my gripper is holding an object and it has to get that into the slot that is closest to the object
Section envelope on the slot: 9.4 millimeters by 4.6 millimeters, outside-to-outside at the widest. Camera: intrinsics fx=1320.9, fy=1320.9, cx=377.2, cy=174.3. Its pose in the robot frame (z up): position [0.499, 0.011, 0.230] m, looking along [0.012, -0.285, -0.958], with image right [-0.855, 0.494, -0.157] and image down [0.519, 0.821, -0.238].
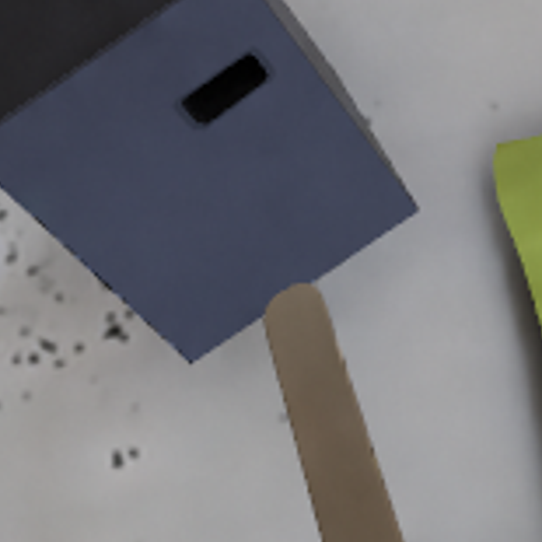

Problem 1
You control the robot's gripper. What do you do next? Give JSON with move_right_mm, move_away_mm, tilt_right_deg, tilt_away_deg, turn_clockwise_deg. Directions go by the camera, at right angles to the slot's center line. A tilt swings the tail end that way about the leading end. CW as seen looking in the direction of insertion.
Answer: {"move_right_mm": 2.8, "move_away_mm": 0.4, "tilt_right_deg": 5, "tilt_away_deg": 2, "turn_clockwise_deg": 0}
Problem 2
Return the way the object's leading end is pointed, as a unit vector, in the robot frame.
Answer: [-0.09, -0.82, -0.57]
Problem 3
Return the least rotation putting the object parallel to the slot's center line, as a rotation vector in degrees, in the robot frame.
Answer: [-3, -3, 4]
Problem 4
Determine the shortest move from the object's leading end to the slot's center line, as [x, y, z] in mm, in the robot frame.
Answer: [-2.7, 0.4, -0.7]
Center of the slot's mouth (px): [225, 90]
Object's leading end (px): [288, 293]
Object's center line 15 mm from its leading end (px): [323, 415]
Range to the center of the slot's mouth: 14.3 cm
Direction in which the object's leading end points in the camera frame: [-0.24, -0.58, 0.78]
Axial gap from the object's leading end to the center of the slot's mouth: 32.7 mm
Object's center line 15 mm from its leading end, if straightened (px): [342, 413]
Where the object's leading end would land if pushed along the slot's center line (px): [200, 98]
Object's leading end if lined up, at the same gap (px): [318, 283]
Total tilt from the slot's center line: 6°
